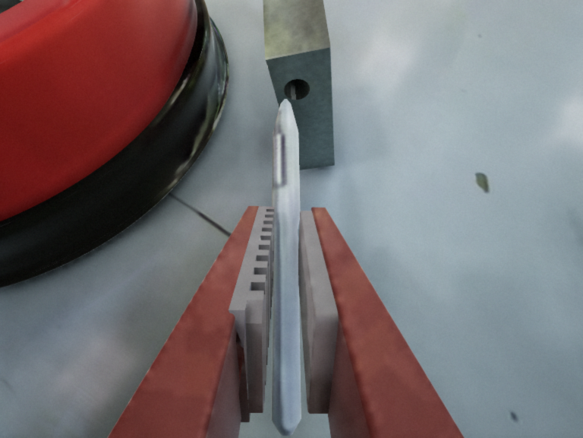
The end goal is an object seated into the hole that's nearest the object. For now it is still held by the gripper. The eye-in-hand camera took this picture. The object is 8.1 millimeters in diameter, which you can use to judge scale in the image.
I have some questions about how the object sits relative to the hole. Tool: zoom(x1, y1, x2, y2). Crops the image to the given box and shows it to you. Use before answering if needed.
zoom(230, 50, 350, 170)
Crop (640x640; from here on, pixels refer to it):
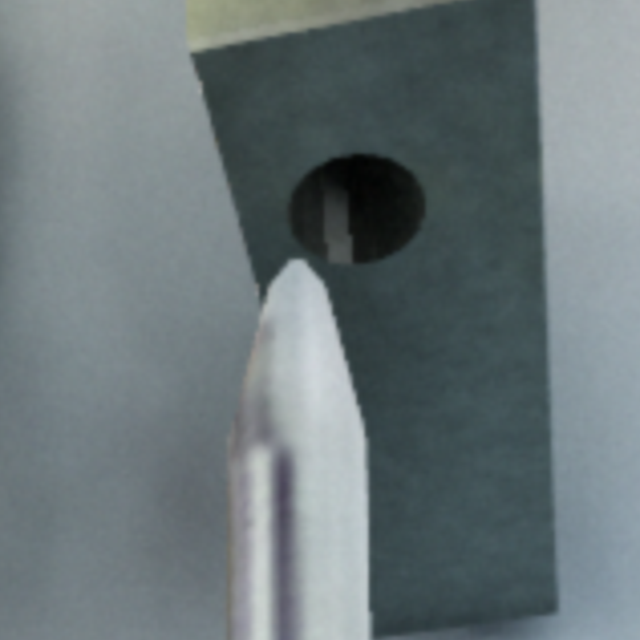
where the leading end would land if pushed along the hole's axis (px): (293, 215)
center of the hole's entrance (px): (356, 211)
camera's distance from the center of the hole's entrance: 10.7 cm
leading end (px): (297, 264)
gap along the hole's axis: 4.1 mm
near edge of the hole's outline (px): (353, 153)
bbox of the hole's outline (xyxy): [288, 154, 425, 264]
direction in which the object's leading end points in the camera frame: [-0.01, -0.93, 0.37]
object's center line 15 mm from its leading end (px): (297, 458)
